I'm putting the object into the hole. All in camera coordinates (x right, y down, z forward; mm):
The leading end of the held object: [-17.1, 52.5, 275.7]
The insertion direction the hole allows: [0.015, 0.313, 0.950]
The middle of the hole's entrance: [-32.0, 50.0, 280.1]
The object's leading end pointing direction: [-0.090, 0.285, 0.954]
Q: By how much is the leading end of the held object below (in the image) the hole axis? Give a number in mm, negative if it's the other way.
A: 3.8
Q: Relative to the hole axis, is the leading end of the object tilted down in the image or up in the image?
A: up
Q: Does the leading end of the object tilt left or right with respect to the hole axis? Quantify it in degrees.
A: left, 6.0°
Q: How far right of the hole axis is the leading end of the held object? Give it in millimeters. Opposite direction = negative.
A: 14.9
